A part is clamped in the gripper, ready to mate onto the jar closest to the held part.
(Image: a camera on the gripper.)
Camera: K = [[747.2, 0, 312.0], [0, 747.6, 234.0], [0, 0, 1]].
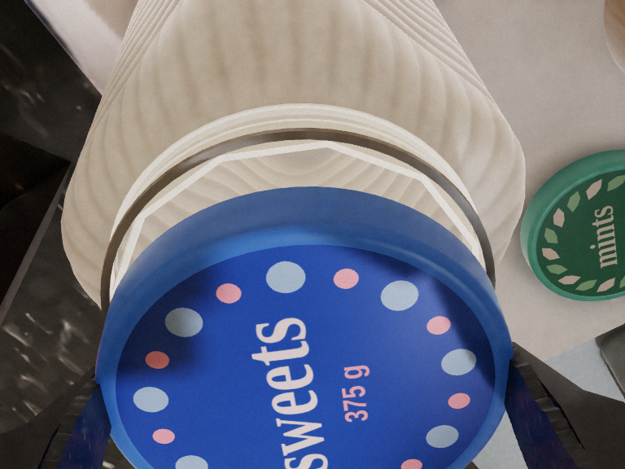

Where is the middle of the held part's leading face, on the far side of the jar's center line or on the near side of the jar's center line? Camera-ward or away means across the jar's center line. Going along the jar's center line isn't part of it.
far side

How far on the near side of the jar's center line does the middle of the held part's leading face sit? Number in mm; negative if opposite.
-11.6

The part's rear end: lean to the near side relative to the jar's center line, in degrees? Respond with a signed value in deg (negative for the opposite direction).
-1

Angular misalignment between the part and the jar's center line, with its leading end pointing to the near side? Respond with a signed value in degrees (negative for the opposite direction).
+1

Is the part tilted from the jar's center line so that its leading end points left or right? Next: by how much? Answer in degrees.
right, 1°

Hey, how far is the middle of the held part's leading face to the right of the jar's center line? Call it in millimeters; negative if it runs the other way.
+0.1
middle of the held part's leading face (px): [305, 358]
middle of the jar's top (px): [300, 309]
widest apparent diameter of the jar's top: 397 px
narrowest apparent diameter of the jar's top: 313 px
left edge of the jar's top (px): [102, 325]
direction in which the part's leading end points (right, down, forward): [-0.05, -0.55, 0.83]
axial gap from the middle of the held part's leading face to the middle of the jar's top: 2.7 mm
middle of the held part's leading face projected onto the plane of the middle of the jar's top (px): [304, 349]
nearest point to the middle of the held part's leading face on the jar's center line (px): [301, 317]
